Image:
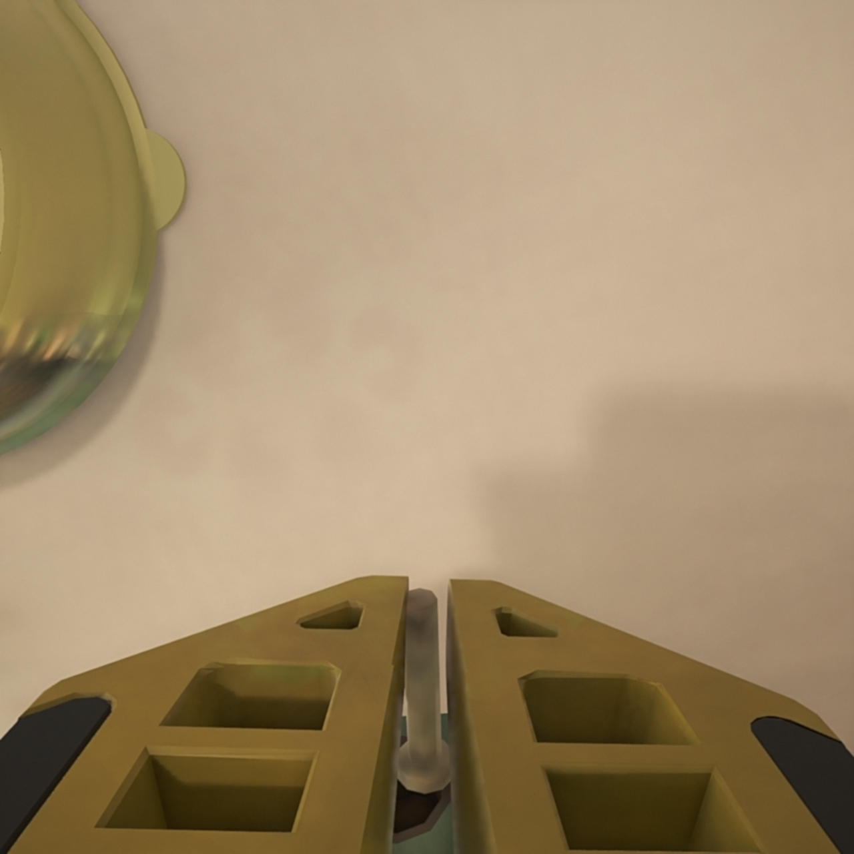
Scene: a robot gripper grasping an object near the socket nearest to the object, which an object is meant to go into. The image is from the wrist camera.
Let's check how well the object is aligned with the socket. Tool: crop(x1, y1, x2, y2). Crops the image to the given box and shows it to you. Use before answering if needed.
crop(200, 484, 570, 854)
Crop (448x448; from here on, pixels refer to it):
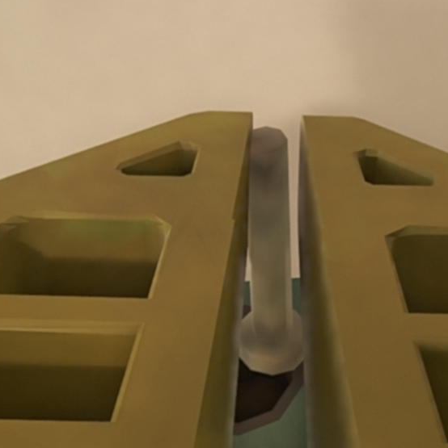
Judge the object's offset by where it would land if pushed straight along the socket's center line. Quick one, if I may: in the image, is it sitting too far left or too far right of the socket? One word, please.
right
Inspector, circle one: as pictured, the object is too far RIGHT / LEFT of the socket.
Right
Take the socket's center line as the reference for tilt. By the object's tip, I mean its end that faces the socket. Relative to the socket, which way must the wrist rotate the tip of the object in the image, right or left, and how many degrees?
Right, 11 degrees
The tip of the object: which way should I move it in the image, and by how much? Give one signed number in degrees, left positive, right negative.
-11°
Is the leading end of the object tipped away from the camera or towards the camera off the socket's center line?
towards
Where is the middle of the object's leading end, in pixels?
[273, 348]
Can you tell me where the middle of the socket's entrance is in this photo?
[239, 366]
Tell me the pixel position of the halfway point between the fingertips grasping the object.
[270, 157]
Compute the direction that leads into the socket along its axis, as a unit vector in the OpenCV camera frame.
[0.12, 0.71, 0.69]
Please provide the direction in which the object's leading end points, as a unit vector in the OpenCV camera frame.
[0.03, 0.91, 0.42]
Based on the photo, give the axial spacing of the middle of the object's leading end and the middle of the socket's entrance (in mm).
3.5
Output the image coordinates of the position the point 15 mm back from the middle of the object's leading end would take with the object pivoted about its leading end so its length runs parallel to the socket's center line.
[251, 269]
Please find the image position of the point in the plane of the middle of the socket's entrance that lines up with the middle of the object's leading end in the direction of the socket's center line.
[277, 364]
